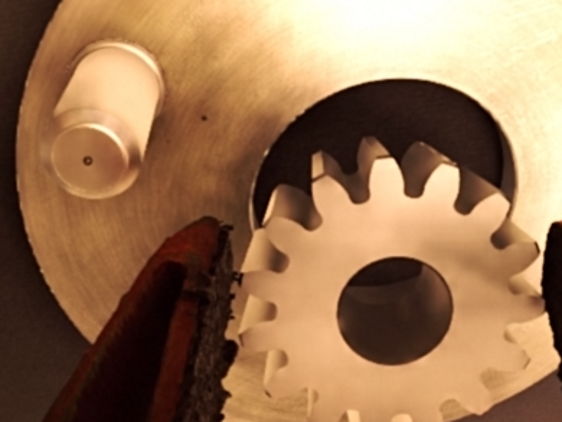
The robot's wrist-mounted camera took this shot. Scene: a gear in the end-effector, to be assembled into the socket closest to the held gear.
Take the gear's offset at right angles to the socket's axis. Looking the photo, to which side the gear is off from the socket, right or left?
Left
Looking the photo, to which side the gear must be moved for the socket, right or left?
Right
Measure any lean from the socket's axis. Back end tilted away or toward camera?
toward
